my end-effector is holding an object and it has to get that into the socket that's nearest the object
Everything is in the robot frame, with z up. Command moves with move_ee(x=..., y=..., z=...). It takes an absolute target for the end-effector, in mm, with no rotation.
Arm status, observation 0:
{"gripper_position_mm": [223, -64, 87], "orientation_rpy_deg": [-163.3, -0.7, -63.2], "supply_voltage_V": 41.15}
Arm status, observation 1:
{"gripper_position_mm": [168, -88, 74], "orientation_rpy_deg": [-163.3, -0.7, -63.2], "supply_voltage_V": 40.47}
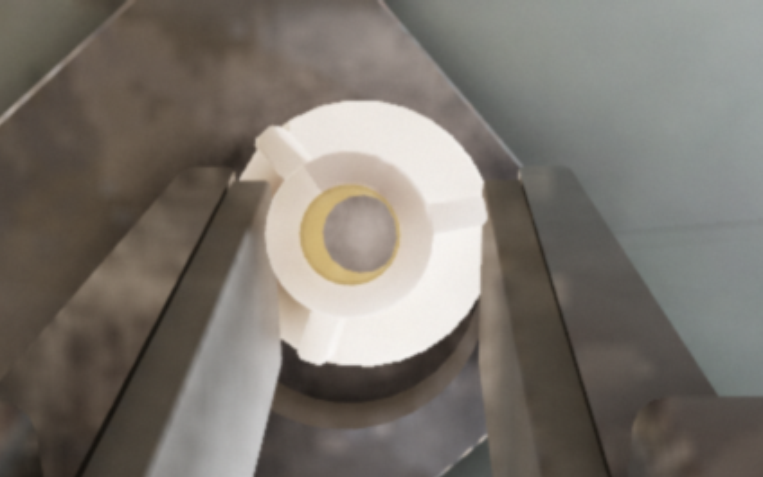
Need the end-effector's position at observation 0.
[223, -64, 87]
